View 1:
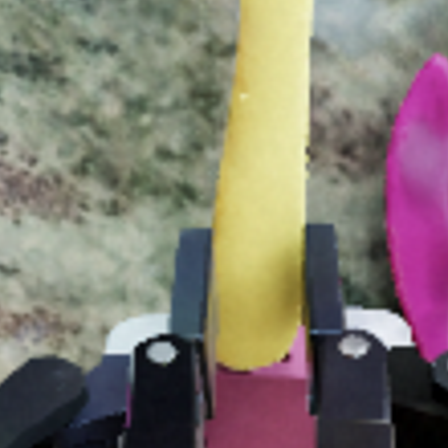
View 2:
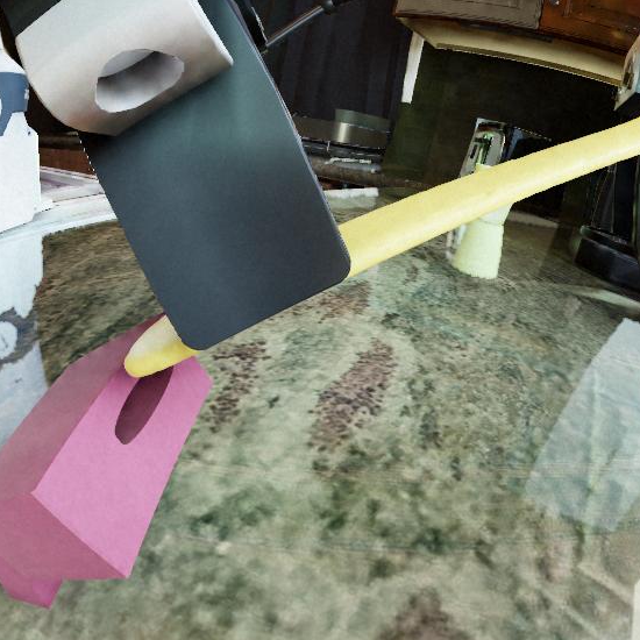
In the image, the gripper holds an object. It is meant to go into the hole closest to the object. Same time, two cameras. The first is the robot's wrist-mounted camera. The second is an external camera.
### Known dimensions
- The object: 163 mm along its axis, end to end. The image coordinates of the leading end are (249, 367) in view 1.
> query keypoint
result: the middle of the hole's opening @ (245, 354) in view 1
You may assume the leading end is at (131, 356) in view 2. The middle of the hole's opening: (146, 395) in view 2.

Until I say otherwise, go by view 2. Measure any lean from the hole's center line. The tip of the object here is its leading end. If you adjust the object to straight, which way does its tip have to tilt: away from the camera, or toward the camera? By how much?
Away from the camera, 7 degrees
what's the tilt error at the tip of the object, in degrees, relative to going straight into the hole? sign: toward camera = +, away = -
+7°
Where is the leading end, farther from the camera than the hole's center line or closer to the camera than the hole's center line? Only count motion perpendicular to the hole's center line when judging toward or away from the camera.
closer
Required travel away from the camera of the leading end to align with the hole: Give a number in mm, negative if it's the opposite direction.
2
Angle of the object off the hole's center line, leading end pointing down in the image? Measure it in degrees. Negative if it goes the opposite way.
3
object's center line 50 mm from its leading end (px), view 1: (255, 182)
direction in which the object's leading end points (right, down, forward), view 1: [-0.02, 0.71, 0.71]
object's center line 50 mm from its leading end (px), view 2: (404, 220)
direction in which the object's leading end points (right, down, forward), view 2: [-0.91, 0.40, 0.08]
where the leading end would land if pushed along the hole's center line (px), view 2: (122, 361)
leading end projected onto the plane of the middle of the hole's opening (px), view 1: (247, 375)
